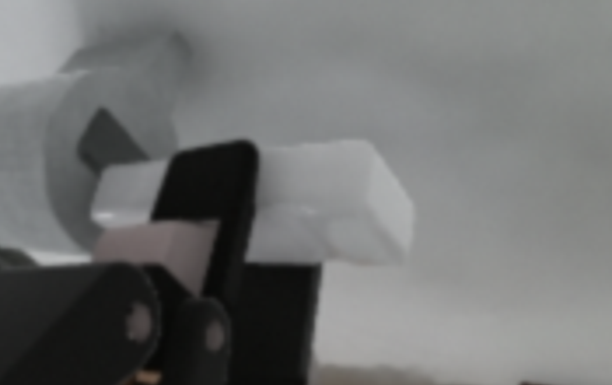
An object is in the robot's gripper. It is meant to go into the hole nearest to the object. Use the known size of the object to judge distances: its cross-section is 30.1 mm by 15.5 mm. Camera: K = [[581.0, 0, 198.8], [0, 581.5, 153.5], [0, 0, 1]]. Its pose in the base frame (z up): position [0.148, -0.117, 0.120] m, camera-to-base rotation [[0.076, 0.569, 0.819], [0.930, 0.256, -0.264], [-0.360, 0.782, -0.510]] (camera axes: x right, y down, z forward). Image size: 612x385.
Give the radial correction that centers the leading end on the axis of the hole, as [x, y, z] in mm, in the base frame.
[-7.2, -3.6, -11.2]
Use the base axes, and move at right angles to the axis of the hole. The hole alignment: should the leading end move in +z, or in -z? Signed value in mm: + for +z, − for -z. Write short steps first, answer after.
Move down in the image ≈ -13.8 mm, along [0.52, 0.25, 0.82]
Move away from the camera ≈ -0.2 mm, along [0.73, 0.36, -0.58]
z: -13.8 × 0.82 + -0.2 × -0.58 = -11.2 mm
=> -11.2
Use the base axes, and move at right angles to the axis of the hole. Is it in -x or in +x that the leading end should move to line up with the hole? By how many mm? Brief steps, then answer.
Move down in the image ≈ -13.8 mm, along [0.52, 0.25, 0.82]
Move away from the camera ≈ -0.2 mm, along [0.73, 0.36, -0.58]
x: -13.8 × 0.52 + -0.2 × 0.73 = -7.3 mm
=> -x, 7.3 mm
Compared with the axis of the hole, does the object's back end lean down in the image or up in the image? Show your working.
Leading end at (129, 214)
50 mm back along its center line: (298, 209)
If it were straight, that would be at (297, 224)
The difference has a component of 14.9 px up in the image
At about 4.64 px/mm, that's 14.9 / 4.64 = 3.2 mm
Its back end leans asin(3.2 / 50) = 4° that way, so its leading end points down in the image
=> up
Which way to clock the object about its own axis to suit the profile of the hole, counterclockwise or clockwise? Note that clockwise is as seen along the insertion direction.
clockwise
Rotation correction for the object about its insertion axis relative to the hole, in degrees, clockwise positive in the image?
+9
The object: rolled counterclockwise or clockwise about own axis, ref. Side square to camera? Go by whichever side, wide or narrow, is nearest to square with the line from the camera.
clockwise
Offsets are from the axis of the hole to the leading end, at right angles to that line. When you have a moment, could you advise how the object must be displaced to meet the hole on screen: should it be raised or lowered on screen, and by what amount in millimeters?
Raised, 13.8 mm
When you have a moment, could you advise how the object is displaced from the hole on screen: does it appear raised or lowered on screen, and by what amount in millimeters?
Lowered, 13.8 mm
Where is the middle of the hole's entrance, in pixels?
(121, 163)
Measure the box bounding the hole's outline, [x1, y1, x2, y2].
[72, 102, 162, 220]
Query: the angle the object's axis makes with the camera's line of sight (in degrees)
47°
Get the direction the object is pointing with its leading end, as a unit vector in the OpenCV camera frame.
[-0.81, 0.09, 0.59]
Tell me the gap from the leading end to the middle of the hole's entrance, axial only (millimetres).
3.3 mm
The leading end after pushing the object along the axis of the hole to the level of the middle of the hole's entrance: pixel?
(120, 214)
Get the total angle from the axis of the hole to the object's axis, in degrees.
4°
